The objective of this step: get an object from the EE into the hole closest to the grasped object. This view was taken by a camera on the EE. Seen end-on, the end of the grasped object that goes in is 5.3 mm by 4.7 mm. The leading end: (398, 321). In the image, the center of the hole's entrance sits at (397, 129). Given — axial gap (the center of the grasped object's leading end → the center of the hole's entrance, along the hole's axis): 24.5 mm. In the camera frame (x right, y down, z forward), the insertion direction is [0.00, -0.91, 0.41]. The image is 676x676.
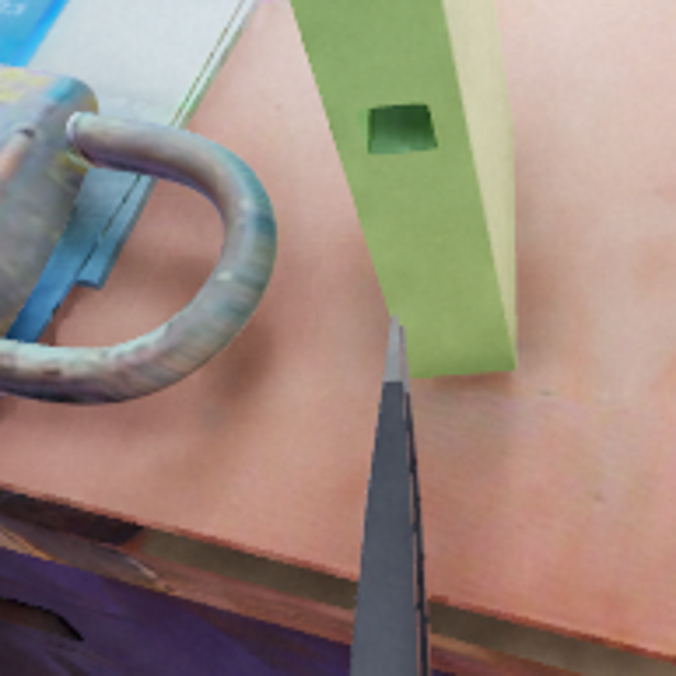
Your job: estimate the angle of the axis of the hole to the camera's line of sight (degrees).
47
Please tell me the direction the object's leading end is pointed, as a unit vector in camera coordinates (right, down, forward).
[0.00, -0.95, 0.33]
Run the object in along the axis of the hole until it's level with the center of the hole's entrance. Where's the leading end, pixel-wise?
(403, 113)
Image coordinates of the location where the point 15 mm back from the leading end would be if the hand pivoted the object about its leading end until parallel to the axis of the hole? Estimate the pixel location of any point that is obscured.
(394, 464)
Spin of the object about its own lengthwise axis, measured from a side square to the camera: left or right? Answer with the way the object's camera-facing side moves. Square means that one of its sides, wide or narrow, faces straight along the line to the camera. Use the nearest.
Left
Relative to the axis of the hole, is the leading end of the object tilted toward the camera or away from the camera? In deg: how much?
5° toward
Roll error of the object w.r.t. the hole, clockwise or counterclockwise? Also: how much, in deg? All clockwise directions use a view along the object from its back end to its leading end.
6° counterclockwise
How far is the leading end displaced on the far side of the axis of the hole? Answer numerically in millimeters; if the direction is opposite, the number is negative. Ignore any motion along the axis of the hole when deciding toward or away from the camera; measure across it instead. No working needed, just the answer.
-2.2
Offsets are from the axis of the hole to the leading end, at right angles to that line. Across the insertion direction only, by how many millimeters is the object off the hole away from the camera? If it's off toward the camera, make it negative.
-2.2 mm
